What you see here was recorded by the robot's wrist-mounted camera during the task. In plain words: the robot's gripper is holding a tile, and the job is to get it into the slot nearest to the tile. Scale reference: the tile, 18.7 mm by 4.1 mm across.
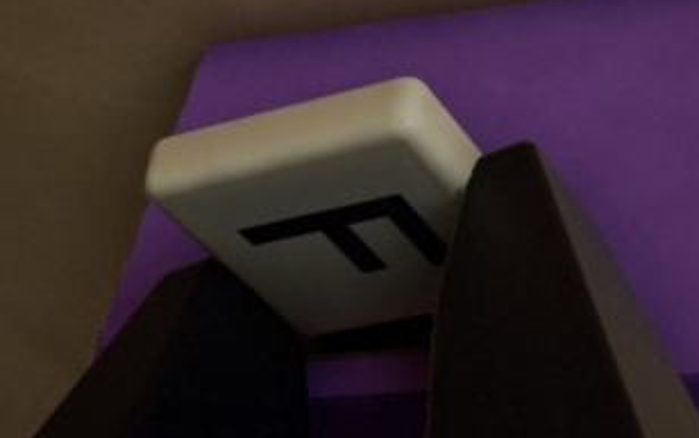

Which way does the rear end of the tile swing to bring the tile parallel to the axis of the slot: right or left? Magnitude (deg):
right, 13 degrees

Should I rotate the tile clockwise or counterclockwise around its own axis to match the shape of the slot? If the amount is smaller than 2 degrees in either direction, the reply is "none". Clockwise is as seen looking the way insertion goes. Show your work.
Across its leading end, its midline runs from [303, 317] to [558, 267]
Matched to the slot, that would run from [303, 317] to [558, 266]
So it's rolled about 0°
Answer: none

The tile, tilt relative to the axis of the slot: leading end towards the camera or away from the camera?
away

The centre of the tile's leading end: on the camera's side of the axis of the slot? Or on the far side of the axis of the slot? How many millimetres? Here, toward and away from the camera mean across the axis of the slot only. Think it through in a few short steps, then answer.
Leading end at [426, 292], slot at [436, 317]
Gap along the axis ≈ 2.9 mm
Pushed straight in, it lands at [439, 321]
Its miss has a component of 5.0 px towards the camera
Scale that way ≈ 11.04 px/mm
Offset = 5.0 / 11.04 = 0.5 mm
Answer: camera's side, 0.5 mm

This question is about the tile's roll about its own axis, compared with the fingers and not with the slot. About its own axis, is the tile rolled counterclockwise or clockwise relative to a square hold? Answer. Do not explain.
clockwise
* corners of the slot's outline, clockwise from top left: [308, 300], [583, 277], [576, 335], [293, 356]
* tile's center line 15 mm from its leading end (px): [305, 166]
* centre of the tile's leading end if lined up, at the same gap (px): [423, 288]
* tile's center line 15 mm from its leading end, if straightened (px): [350, 128]
